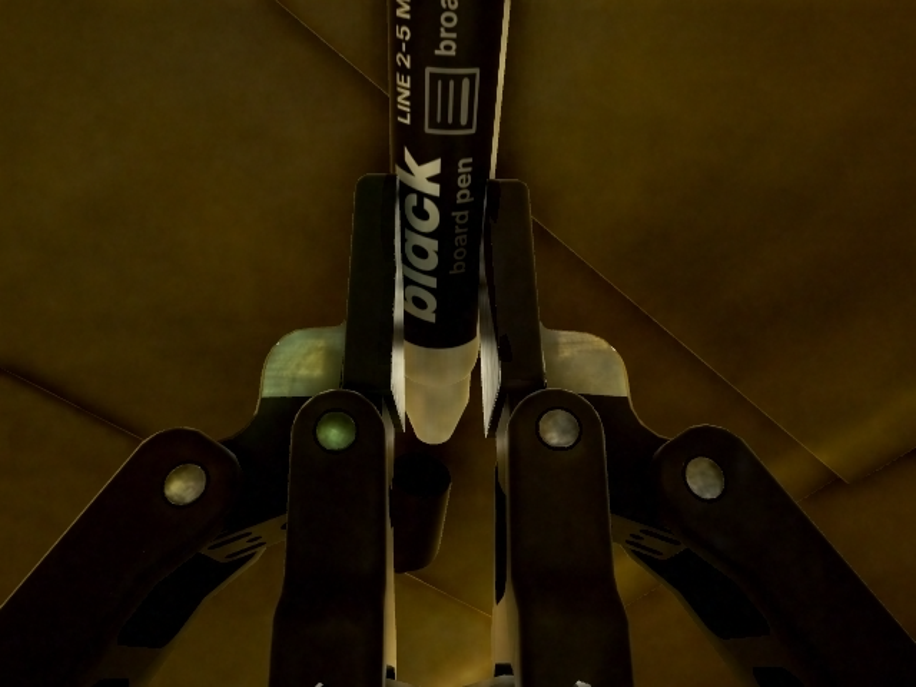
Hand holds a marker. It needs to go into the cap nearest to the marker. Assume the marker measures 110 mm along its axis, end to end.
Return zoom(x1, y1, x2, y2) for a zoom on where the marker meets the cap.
zoom(330, 310, 640, 620)
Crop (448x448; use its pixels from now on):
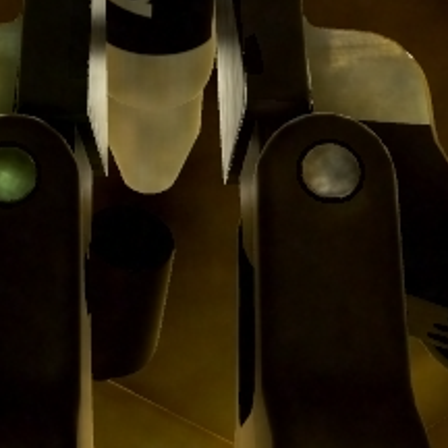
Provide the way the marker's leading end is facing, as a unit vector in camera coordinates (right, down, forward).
[-0.05, 0.82, 0.57]
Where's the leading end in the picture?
(149, 175)
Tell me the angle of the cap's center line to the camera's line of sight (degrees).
47 degrees
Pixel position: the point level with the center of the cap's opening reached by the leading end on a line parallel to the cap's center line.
(129, 248)
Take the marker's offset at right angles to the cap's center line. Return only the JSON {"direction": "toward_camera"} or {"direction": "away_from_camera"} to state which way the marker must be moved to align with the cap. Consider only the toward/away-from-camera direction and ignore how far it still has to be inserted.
{"direction": "away_from_camera"}
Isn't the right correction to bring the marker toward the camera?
No
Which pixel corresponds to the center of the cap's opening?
(129, 238)
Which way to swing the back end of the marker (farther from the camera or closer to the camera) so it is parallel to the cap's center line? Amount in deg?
Farther, 4 degrees
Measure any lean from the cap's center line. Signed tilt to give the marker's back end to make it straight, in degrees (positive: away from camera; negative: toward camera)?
+4°
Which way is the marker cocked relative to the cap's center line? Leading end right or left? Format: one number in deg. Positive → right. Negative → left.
+10
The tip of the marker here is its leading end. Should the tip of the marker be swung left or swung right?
It should be swung left.
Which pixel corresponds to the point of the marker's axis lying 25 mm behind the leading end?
(154, 40)
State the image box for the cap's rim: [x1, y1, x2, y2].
[84, 207, 173, 272]
